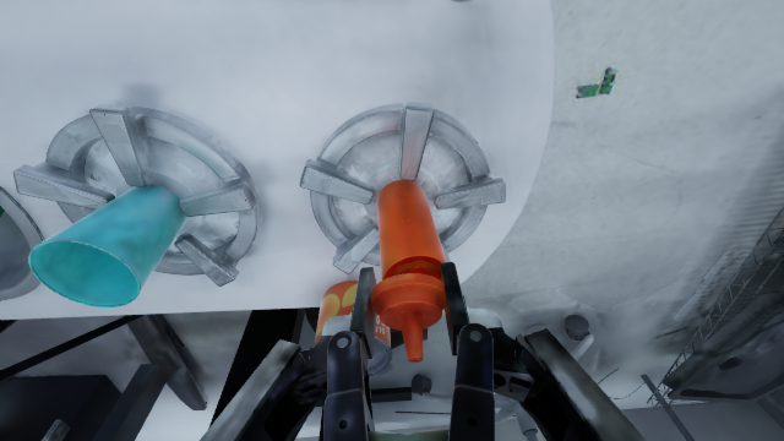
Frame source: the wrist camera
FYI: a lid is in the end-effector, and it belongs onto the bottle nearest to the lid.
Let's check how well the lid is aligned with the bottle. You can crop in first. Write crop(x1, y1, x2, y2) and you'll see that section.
crop(340, 190, 550, 400)
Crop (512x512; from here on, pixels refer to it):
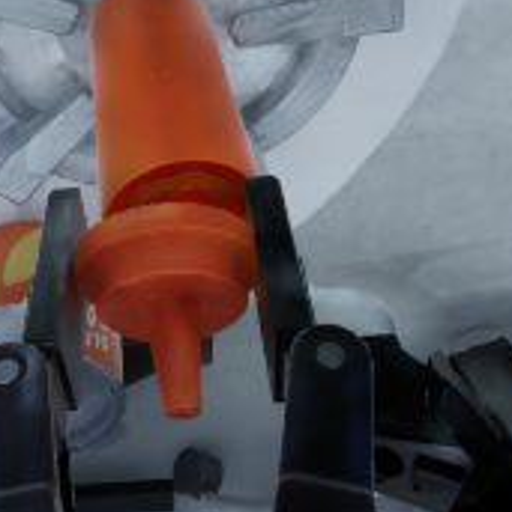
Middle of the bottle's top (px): (188, 236)
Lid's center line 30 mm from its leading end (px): (177, 414)
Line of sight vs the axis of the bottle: 47 deg
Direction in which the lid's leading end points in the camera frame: [-0.02, -0.74, 0.67]
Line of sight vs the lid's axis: 61 deg
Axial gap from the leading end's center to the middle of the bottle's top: 8.7 mm
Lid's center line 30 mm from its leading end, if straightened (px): (186, 393)
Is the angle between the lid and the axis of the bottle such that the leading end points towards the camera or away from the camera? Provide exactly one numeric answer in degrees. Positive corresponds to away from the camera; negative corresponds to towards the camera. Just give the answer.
-13
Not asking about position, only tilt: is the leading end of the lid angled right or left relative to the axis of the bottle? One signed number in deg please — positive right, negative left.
+4
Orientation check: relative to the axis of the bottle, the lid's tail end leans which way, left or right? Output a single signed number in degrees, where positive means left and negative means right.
+4
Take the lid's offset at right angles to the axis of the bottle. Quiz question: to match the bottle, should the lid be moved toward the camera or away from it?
Away from it
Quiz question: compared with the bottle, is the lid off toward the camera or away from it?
Toward it
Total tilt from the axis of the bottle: 14 deg
